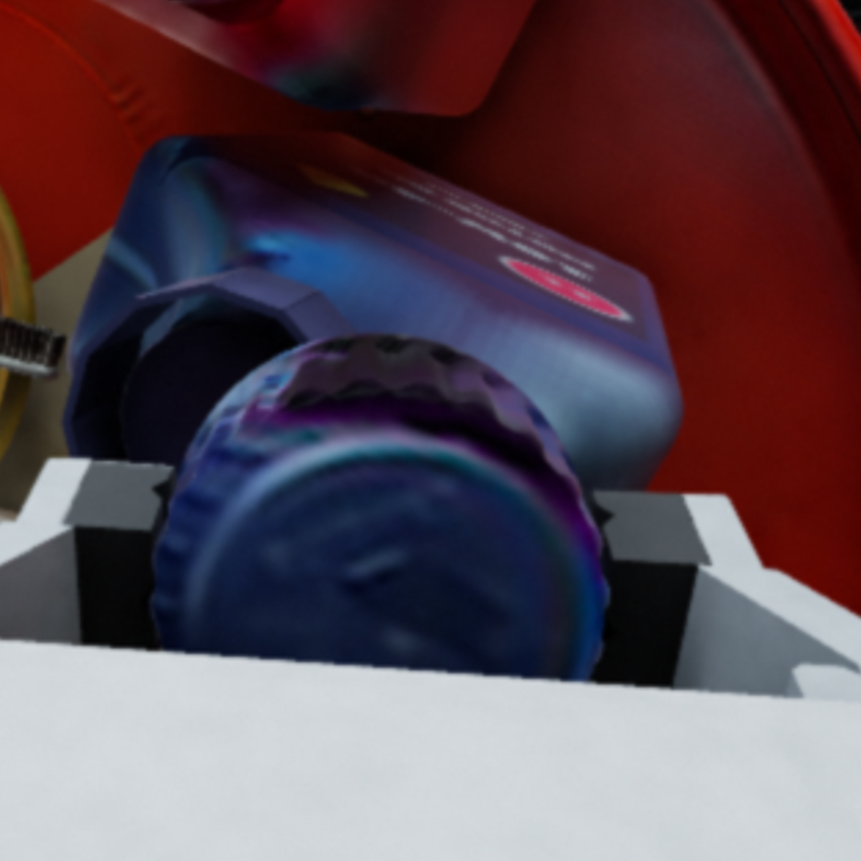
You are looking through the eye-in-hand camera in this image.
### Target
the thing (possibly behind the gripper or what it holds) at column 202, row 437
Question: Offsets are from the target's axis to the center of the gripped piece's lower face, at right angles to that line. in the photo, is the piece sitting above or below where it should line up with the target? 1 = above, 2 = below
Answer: 2
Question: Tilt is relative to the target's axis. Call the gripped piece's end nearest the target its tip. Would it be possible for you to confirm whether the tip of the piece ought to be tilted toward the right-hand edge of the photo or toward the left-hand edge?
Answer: It ought to be tilted toward the right-hand edge.
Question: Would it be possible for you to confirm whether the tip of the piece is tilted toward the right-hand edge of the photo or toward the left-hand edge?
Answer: It is tilted toward the left-hand edge.
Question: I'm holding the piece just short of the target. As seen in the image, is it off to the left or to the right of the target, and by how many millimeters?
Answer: To the right, 27.5 mm
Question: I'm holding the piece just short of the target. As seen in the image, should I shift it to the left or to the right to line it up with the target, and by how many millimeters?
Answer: To the left, 27.5 mm
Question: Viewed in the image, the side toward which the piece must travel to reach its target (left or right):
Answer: Left
